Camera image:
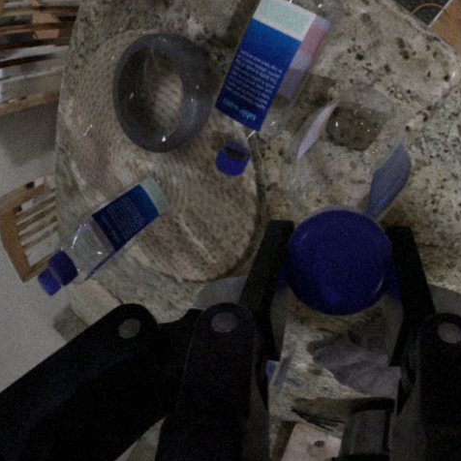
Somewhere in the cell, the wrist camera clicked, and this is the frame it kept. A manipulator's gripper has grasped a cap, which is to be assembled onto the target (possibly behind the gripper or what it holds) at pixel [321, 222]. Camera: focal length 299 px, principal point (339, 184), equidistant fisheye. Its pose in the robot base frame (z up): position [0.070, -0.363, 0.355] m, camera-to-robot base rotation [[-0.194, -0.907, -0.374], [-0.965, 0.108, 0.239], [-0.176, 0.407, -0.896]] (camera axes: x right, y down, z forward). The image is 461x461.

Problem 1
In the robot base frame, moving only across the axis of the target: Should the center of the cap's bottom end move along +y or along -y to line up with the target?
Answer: +y

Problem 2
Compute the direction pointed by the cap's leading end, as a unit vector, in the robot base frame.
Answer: [-0.37, 0.23, -0.90]

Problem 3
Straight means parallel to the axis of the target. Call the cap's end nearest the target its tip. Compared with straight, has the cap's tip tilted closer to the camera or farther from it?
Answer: Farther from the camera.

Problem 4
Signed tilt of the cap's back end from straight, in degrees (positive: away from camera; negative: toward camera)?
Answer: -26°

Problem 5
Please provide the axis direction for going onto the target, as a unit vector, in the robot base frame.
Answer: [0.00, 0.00, -1.00]

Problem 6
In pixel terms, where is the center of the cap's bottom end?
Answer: (339, 251)

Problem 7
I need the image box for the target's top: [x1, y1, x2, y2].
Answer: [289, 191, 355, 249]

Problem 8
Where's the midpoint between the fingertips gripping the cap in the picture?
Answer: (338, 247)

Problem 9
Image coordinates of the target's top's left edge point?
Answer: (289, 210)

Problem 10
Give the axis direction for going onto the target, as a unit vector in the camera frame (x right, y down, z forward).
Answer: [0.18, -0.41, 0.90]

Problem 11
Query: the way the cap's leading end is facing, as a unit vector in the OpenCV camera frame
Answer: [0.00, -0.01, 1.00]

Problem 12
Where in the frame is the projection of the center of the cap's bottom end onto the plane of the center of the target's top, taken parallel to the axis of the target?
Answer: (346, 226)

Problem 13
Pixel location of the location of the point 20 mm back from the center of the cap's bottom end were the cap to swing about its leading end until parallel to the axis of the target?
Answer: (326, 294)

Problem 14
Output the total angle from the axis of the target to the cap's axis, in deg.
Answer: 26 deg
